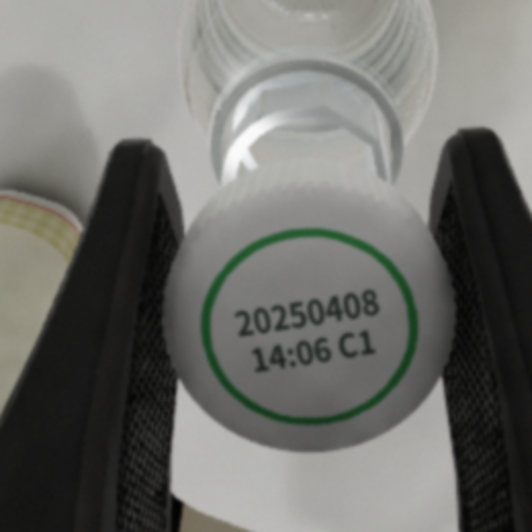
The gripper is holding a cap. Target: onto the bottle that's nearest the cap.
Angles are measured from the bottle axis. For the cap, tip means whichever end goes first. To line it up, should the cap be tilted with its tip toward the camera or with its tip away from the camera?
Tilt it 14° with its tip toward the camera.

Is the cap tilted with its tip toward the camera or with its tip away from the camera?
It's tilted 14° with its tip away from the camera.

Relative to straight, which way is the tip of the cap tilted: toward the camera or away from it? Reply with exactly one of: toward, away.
away
